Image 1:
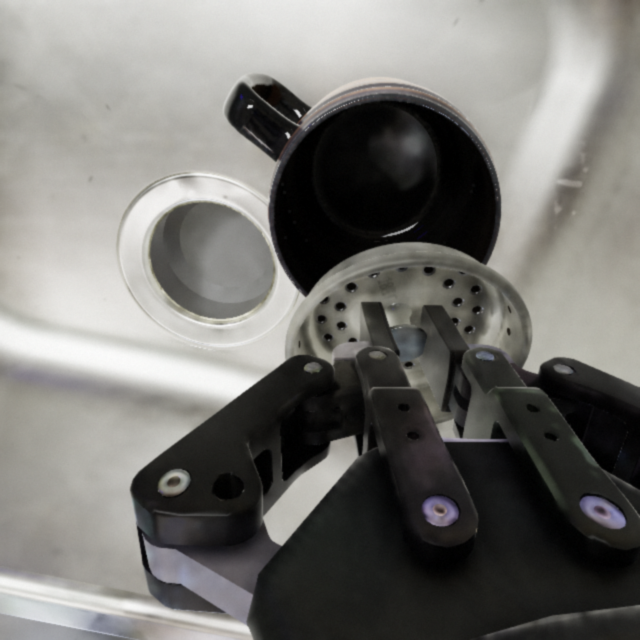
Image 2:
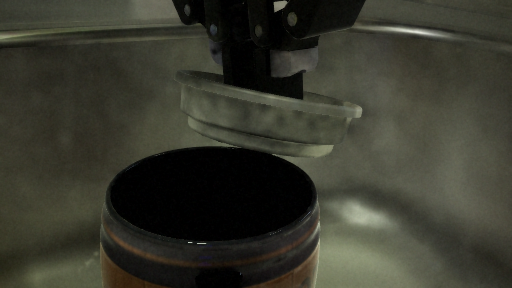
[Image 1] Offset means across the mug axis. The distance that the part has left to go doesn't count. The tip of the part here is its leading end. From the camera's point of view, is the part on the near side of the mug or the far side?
The far side.

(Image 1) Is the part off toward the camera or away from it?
away

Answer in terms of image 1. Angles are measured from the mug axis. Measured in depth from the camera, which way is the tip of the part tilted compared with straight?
Toward the camera

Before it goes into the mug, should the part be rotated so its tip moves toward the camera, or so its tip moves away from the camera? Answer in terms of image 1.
It should be rotated so its tip moves away from the camera.
